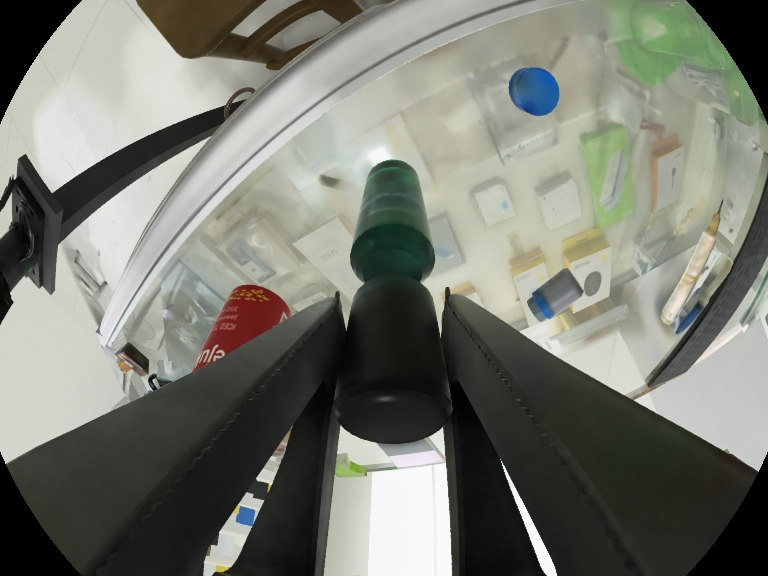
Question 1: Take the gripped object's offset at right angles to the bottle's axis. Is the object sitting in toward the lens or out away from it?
in

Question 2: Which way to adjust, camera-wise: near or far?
Far.

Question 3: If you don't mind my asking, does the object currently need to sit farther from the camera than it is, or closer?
farther

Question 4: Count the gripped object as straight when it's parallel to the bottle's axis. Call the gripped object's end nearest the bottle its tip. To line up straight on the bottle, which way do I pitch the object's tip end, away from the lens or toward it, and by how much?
Toward the lens, 9°

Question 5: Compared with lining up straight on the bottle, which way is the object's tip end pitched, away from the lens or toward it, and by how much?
Away from the lens, 9°

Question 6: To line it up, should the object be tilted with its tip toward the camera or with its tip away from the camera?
Tilt it 9° with its tip toward the camera.
